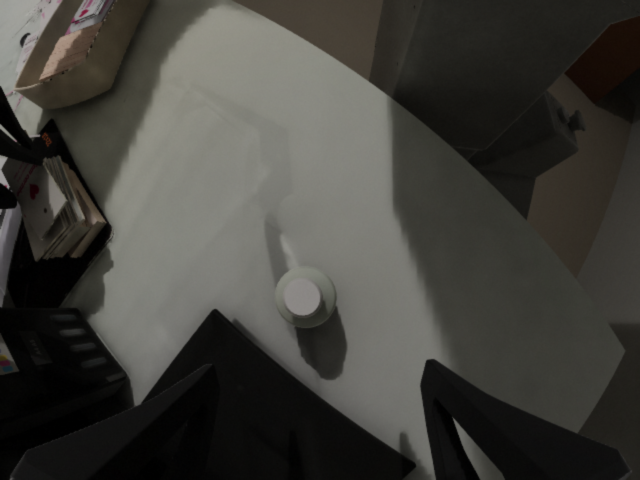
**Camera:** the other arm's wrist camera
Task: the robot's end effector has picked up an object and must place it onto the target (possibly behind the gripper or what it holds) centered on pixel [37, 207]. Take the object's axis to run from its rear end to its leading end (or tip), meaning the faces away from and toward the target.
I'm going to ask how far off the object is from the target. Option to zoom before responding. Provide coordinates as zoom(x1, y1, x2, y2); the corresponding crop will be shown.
zoom(0, 80, 210, 290)
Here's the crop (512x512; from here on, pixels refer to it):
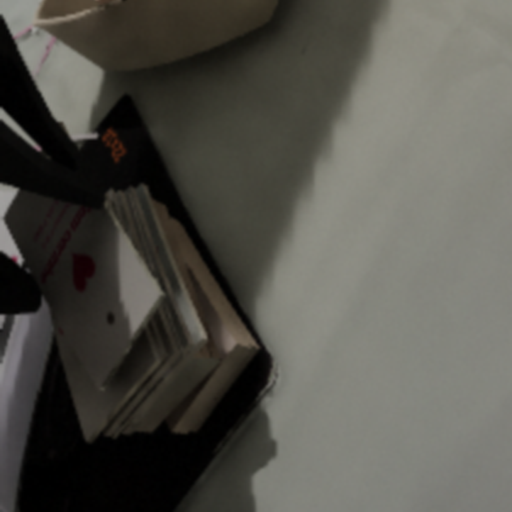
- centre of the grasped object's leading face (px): [77, 253]
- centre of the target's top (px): [90, 311]
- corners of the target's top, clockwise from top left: [105, 190], [156, 361], [85, 443], [39, 269]
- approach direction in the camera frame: [0.01, 0.16, 0.99]
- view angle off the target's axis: 54 degrees
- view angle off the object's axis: 48 degrees
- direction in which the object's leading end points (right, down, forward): [-0.07, -0.17, 0.98]
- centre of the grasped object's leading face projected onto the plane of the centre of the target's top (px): [115, 270]
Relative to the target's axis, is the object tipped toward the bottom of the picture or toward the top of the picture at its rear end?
down
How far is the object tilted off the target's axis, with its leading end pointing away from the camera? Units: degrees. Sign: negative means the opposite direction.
10
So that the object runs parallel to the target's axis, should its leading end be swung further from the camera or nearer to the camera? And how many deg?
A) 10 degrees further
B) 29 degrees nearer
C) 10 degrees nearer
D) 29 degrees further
C
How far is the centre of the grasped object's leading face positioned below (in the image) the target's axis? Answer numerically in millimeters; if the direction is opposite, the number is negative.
-17.7
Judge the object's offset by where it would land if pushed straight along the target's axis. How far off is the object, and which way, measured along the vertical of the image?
17.7 mm toward the top
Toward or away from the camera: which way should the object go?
Away from the camera
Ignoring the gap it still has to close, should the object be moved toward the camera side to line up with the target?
No
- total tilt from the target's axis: 20 degrees
